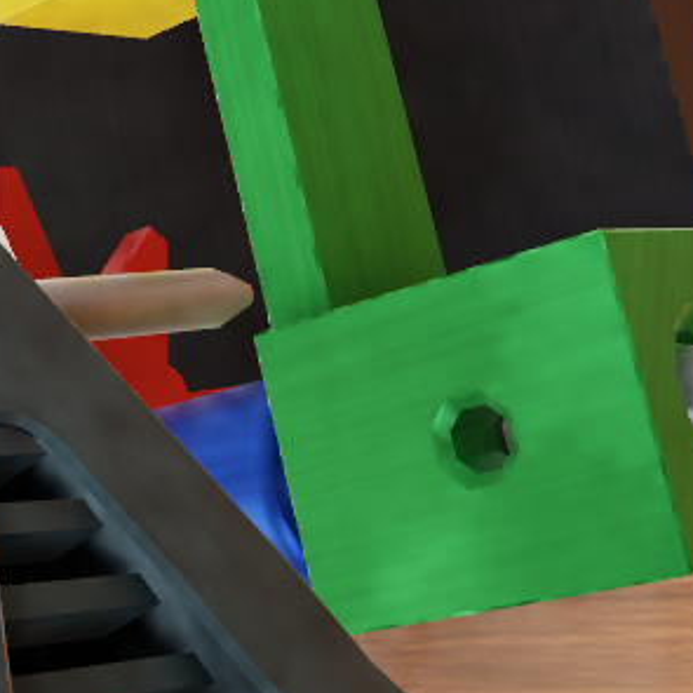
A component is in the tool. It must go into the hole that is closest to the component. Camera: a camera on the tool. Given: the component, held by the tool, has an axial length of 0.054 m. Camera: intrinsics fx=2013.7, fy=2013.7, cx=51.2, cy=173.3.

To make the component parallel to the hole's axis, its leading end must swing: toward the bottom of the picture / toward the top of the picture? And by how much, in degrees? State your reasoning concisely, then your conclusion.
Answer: Leading end at [246, 294]
20 mm back along its center line: [76, 309]
If it were straight, that would be at [75, 304]
The difference has a component of 5.4 px toward the bottom of the picture
At about 14.33 px/mm, that's 5.4 / 14.33 = 0.4 mm
Its back end leans asin(0.4 / 20) = 1° that way, so its leading end points toward the top of the picture
Answer: Down, 1 degree
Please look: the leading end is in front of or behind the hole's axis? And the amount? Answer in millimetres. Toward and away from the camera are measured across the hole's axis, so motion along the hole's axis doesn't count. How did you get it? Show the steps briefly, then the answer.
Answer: Leading end at [246, 294], hole at [474, 440]
Gap along the axis ≈ 24.1 mm
Pushed straight in, it lands at [412, 285]
Its miss has a component of 41.4 px away from the viewer
Scale that way ≈ 10.22 px/mm
Offset = 41.4 / 10.22 = 4.1 mm
Answer: Behind, 4.1 mm
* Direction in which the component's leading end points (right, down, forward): [0.67, -0.01, 0.75]
